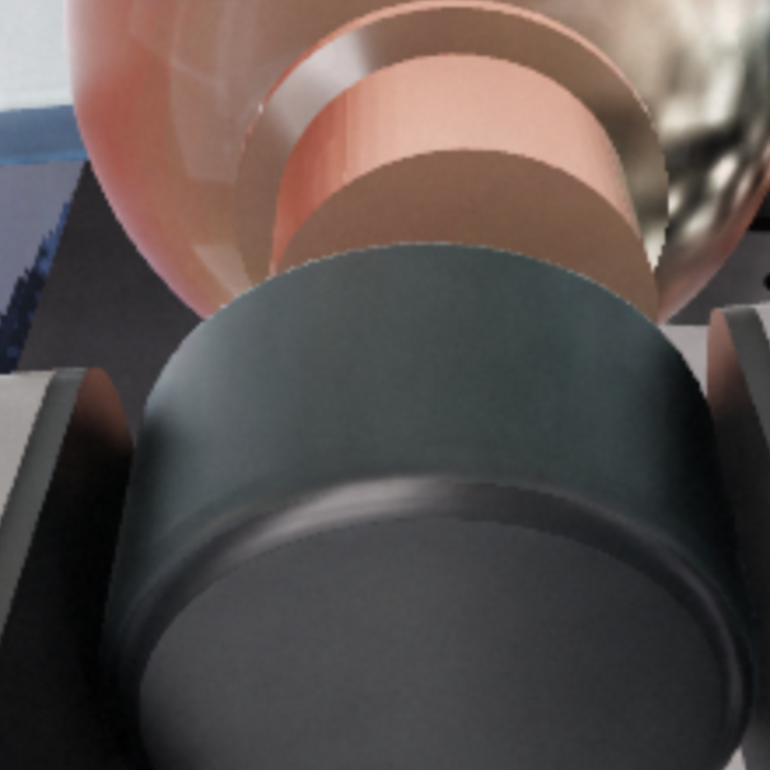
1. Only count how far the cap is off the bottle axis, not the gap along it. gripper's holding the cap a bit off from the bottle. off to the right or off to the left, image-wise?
to the left
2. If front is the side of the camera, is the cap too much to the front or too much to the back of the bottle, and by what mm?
Too much to the front, 2 mm.
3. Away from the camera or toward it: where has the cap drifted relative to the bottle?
Toward it
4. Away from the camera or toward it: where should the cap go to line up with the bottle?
Away from it
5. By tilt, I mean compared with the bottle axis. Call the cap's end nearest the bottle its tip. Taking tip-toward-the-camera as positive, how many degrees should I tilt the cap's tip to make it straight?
-3 degrees
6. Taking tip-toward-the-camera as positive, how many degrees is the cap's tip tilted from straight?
3 degrees
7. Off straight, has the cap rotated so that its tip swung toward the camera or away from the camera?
Toward the camera
